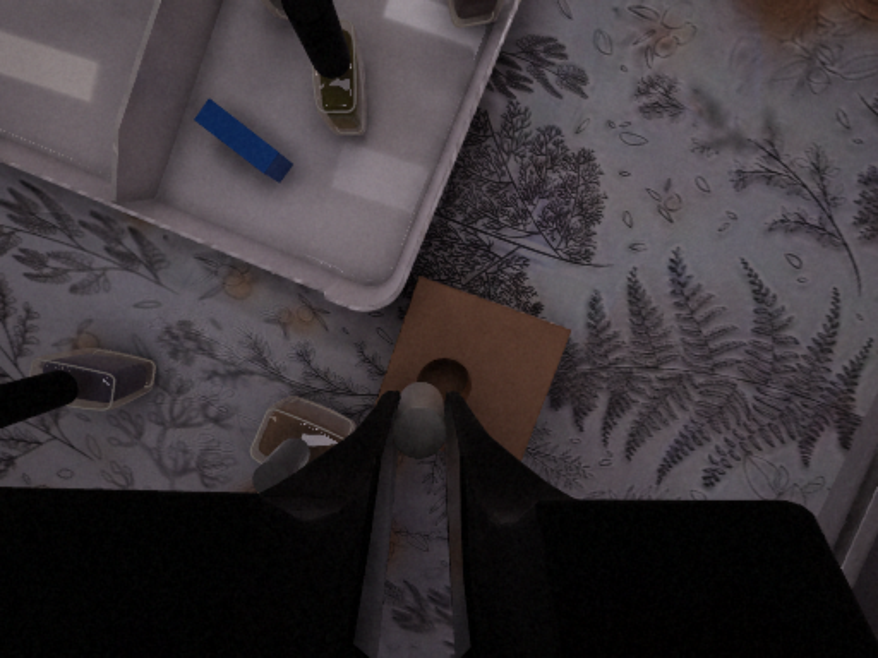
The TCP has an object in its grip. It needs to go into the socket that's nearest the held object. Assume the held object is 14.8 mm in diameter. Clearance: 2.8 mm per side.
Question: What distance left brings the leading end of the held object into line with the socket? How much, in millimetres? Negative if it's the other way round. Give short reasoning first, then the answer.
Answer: Leading end at (420, 403), socket at (443, 385)
Gap along the axis ≈ 20.0 mm
Pushed straight in, it lands at (420, 388)
Its miss has a component of 23.0 px left
Scale that way ≈ 2.71 px/mm
Offset = 23.0 / 2.71 = 8.5 mm
Answer: -8.5
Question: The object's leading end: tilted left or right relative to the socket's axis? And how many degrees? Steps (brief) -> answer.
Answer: Leading end at (420, 403)
20 mm back along its center line: (419, 423)
If it were straight, that would be at (420, 423)
The difference has a component of 0.6 px left
At about 3.5 px/mm, that's 0.6 / 3.5 = 0.2 mm
Its tail end leans asin(0.2 / 20) = 1° that way, so its leading end points right
Answer: right, 1 degree
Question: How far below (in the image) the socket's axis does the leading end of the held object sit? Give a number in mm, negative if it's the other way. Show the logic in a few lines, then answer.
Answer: Leading end at (420, 403), socket at (443, 385)
Gap along the axis ≈ 20.0 mm
Pushed straight in, it lands at (420, 388)
Its miss has a component of 3.3 px down in the image
Scale that way ≈ 2.65 px/mm
Offset = 3.3 / 2.65 = 1.2 mm
Answer: 1.2
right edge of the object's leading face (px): (443, 403)
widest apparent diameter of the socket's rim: 55 px
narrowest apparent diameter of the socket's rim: 53 px
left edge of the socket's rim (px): (416, 385)
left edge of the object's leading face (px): (397, 404)
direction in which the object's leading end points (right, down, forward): [-0.02, -0.12, 0.99]
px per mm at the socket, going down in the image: 2.6
